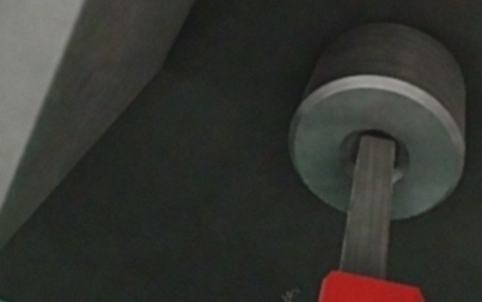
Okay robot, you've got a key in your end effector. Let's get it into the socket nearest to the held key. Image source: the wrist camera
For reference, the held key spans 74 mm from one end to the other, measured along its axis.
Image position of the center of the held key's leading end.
(376, 150)

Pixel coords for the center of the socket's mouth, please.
(373, 157)

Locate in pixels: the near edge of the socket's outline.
(379, 130)

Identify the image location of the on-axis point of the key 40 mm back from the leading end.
(360, 283)

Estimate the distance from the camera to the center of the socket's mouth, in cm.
15.5 cm

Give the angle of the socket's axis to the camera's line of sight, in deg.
39°

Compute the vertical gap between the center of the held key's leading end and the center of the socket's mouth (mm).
2 mm

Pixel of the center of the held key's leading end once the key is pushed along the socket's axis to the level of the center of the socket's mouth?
(377, 143)

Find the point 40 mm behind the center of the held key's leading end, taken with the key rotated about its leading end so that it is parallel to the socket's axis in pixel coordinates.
(345, 287)

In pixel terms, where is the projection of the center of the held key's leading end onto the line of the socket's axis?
(372, 163)

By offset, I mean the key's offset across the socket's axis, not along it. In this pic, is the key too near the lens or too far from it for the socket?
Too near

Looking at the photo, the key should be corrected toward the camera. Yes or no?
No

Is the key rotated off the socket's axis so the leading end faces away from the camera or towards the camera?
Away

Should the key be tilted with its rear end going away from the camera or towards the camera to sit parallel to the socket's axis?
Away

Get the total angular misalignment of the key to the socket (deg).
4°
